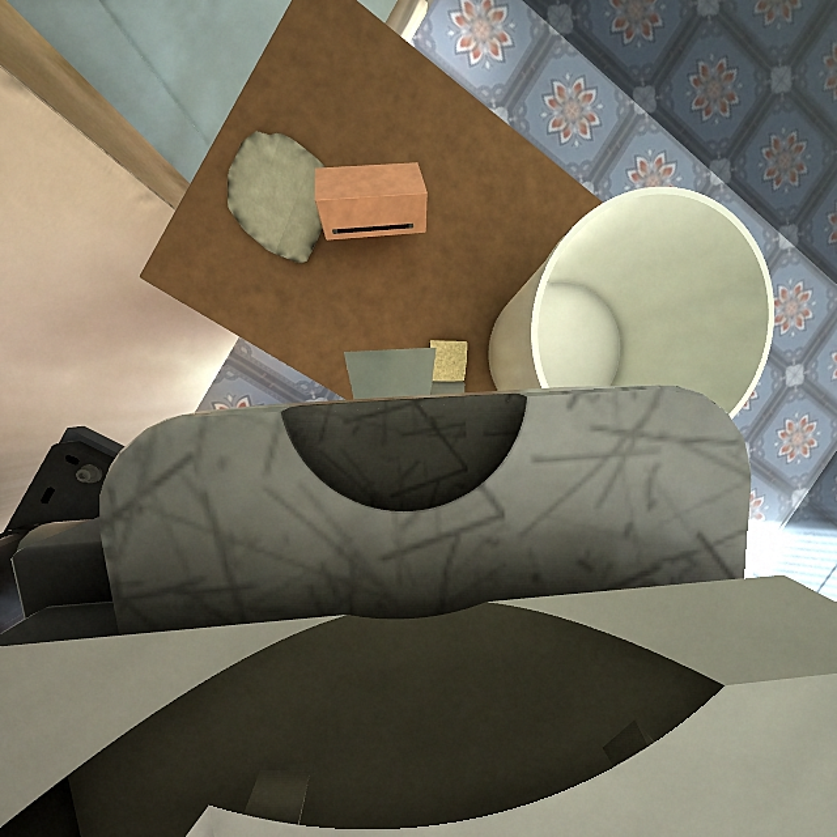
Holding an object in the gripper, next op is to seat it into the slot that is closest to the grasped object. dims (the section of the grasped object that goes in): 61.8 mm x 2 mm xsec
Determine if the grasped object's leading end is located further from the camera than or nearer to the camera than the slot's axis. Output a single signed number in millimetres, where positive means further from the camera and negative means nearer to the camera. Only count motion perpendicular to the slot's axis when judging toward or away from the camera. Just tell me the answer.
1
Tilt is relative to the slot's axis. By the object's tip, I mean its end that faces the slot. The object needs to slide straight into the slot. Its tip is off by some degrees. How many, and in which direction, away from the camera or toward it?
4 degrees, away from the camera.
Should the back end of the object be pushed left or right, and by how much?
Right, 4°
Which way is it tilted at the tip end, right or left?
right
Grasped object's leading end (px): (390,350)
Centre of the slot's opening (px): (373,228)
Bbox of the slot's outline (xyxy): [336, 223, 408, 233]
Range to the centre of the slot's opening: 29.6 cm
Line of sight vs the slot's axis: 29°
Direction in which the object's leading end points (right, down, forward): [-0.09, -0.87, 0.49]
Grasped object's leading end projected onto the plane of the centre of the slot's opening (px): (373,229)
